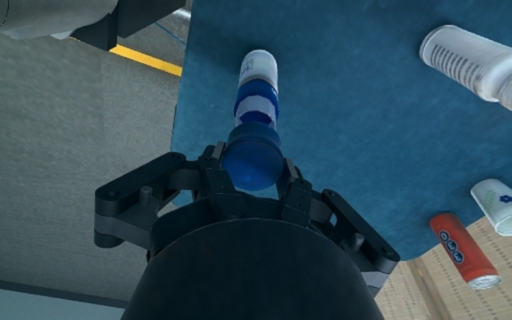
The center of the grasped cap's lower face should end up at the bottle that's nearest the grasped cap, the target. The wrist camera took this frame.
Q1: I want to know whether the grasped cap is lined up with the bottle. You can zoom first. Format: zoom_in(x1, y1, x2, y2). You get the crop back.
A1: zoom_in(190, 80, 310, 200)
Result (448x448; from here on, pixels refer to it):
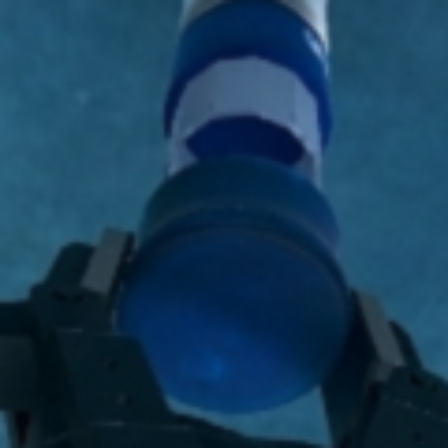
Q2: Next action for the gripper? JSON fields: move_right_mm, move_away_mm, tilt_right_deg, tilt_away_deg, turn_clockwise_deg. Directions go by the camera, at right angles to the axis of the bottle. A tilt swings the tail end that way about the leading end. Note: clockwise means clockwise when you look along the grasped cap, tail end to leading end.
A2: {"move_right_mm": 0.1, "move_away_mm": -3.1, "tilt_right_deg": 0, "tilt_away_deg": 6, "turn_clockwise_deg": 0}
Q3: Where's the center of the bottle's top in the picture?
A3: (243, 180)
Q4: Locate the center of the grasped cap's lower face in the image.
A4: (238, 246)
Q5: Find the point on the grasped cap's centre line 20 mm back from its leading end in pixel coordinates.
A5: (235, 293)
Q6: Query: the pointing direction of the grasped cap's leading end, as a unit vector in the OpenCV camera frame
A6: [0.03, -0.54, 0.84]
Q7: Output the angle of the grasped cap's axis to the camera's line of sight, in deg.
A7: 30
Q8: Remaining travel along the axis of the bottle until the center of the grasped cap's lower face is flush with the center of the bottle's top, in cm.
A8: 2.4 cm
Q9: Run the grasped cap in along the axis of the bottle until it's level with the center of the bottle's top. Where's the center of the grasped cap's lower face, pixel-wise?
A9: (242, 191)
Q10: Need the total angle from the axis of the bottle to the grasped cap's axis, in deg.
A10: 6
